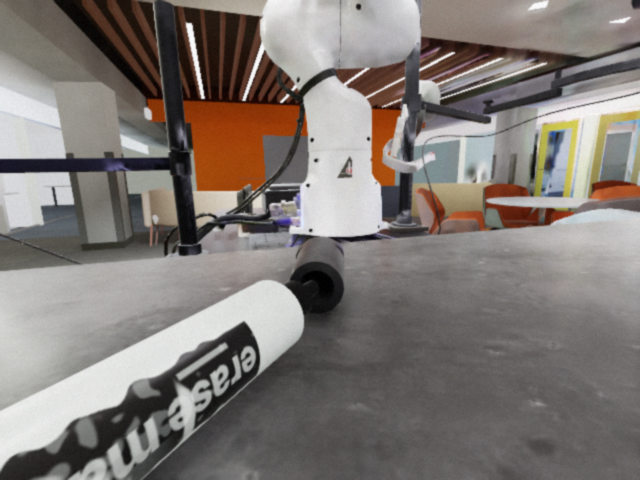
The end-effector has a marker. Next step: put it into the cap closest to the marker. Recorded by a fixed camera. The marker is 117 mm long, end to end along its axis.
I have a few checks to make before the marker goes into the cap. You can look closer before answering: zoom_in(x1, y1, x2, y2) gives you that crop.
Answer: zoom_in(230, 240, 380, 390)
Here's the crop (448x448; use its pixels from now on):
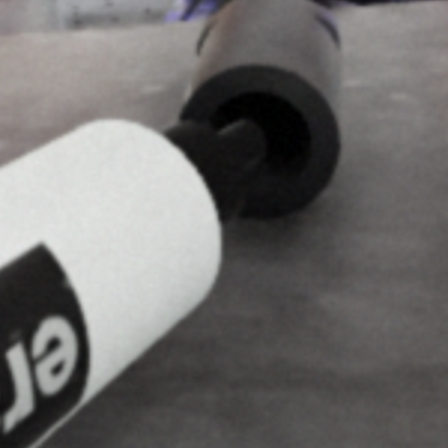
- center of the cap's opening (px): [257, 143]
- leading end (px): [258, 133]
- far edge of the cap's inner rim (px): [249, 193]
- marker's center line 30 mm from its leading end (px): [51, 274]
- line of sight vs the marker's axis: 34°
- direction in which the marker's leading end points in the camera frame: [0.46, -0.20, 0.87]
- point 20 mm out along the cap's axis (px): [241, 235]
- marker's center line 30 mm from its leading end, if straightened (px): [229, 297]
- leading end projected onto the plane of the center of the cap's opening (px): [259, 123]
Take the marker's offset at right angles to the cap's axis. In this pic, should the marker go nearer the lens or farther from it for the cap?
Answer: Farther
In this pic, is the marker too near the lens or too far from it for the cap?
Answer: Too near
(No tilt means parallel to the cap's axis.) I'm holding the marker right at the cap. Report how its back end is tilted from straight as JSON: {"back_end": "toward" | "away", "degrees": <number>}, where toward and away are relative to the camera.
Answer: {"back_end": "away", "degrees": 4}
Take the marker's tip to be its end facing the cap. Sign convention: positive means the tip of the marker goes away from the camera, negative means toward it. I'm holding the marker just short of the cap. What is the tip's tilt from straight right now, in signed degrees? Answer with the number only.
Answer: -4
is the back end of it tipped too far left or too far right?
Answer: left
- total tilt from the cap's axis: 24°
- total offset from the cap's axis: 2.0 mm
